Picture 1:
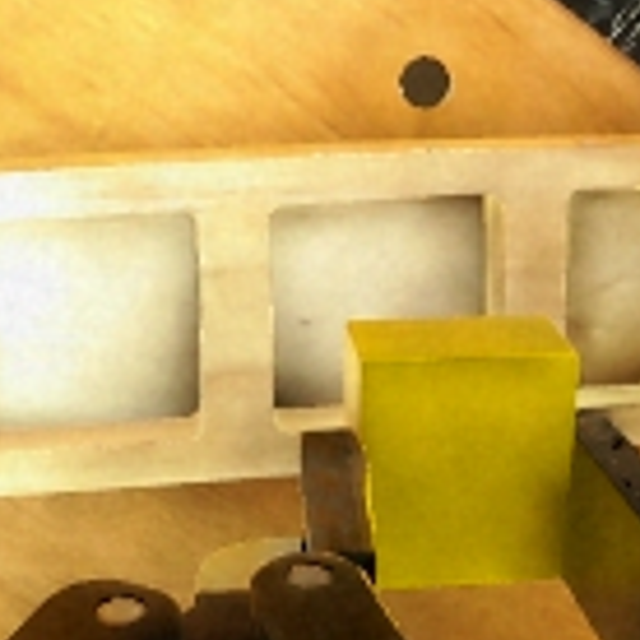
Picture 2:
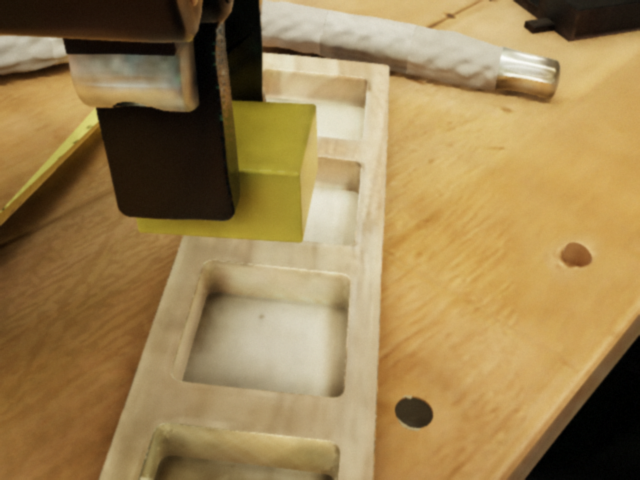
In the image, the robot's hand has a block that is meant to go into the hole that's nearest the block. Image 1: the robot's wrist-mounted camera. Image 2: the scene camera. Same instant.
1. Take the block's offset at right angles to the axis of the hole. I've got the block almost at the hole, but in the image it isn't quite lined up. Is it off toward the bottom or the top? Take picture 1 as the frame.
bottom
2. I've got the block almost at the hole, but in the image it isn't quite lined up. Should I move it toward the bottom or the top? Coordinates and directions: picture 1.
top
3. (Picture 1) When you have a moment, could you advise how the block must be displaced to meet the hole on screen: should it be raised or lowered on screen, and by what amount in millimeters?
Raised, 8.1 mm
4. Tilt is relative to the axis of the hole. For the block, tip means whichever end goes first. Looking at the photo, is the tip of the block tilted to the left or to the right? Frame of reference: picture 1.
To the right.
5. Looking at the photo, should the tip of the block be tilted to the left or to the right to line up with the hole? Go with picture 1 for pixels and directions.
To the left.
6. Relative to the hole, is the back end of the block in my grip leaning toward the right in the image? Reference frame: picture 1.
No
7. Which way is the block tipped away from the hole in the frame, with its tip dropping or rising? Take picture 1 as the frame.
rising
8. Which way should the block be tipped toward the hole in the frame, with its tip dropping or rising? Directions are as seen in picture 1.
dropping
